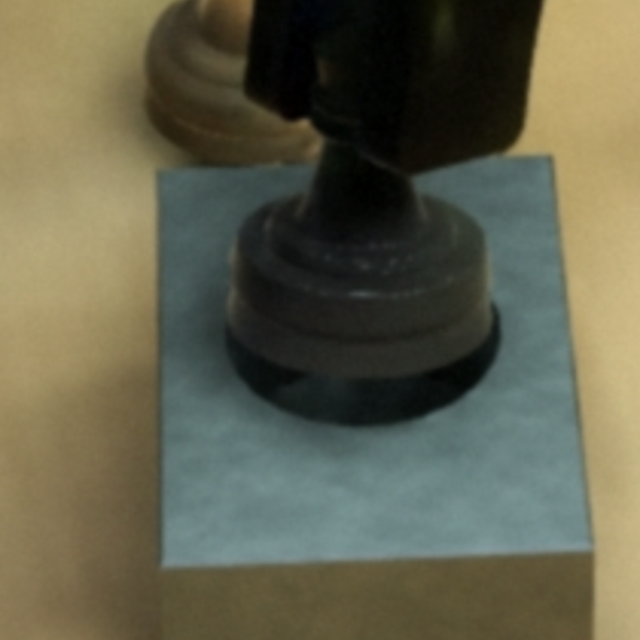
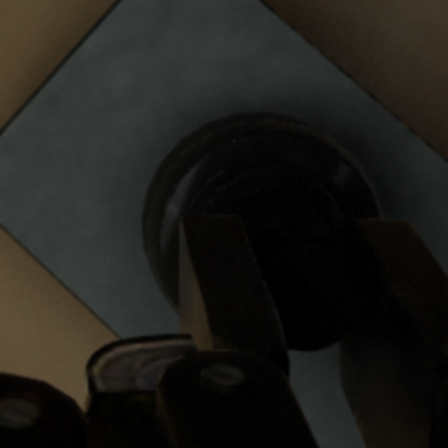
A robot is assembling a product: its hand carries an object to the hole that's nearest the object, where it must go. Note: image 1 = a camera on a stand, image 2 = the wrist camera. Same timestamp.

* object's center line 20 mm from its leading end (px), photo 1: [362, 161]
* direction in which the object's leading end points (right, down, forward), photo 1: [-0.02, 0.90, 0.43]
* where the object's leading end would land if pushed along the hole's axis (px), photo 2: [256, 223]
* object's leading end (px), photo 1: [359, 315]
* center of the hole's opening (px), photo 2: [263, 233]
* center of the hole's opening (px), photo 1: [362, 331]

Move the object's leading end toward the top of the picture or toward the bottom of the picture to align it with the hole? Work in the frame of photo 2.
down

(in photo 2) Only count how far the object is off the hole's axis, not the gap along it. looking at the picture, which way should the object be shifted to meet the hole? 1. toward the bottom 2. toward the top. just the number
1
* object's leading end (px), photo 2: [256, 224]

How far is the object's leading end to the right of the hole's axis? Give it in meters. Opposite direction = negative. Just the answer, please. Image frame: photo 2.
-0.001
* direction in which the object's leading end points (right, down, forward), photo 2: [0.03, -0.13, 0.99]
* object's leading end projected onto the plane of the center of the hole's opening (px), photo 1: [360, 340]
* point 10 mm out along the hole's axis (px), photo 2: [264, 236]
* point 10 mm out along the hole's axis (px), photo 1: [361, 267]

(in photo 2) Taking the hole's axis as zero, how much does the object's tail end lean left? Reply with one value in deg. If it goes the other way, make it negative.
-8.7

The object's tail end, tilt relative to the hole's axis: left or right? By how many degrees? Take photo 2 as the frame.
8.7 degrees right

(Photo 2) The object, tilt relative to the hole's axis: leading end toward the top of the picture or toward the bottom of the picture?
up
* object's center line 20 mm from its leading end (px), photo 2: [283, 263]
